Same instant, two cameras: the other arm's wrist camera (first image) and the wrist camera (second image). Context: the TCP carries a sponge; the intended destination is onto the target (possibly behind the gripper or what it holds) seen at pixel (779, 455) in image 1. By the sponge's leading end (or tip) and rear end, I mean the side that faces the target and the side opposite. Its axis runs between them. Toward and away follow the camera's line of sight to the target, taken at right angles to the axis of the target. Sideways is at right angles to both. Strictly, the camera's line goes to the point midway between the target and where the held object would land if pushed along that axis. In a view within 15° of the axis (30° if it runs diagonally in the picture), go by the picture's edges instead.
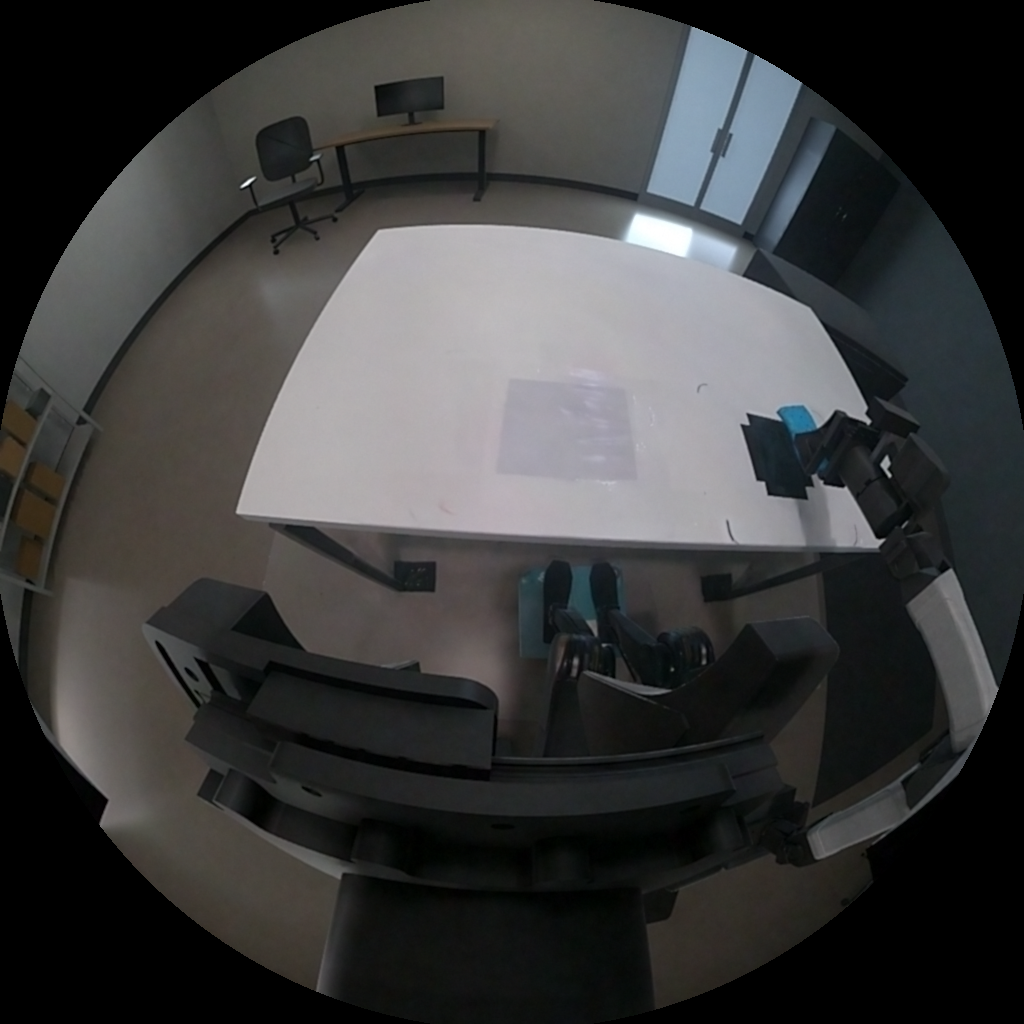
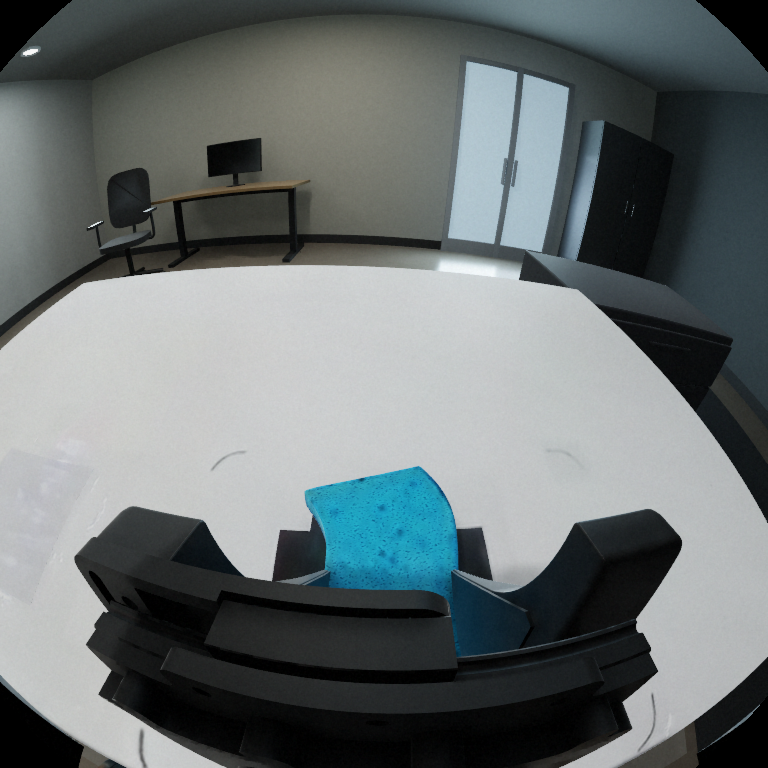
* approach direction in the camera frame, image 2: [-0.06, 0.79, 0.61]
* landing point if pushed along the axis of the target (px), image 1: (780, 459)
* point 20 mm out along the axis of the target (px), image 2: (386, 590)
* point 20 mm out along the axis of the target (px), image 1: (787, 449)
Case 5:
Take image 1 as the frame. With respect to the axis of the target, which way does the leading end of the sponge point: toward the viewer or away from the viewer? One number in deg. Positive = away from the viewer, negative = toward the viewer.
0
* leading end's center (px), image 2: (388, 582)
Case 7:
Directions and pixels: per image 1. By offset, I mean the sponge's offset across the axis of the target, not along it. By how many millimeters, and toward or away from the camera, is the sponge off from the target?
6 mm toward the camera.
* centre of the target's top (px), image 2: (384, 599)
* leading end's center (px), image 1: (803, 441)
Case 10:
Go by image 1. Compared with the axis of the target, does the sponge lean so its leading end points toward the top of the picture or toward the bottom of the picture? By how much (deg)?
0°
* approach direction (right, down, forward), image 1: [-0.05, 0.36, 0.93]
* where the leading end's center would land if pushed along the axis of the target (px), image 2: (382, 610)
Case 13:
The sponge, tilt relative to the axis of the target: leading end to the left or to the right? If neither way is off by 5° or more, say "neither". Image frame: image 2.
neither
